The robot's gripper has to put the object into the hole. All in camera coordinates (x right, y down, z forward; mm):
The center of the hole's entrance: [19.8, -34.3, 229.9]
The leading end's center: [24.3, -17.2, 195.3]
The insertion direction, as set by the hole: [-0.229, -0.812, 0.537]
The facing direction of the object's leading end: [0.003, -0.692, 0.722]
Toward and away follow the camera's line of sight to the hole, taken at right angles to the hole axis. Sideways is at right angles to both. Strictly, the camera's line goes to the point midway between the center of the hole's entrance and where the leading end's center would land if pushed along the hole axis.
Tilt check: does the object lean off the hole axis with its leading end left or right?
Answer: Right

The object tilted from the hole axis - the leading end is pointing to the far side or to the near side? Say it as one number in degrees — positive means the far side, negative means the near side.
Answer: 16

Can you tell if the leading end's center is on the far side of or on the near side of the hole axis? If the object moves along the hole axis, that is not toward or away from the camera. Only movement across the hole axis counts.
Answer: Near side
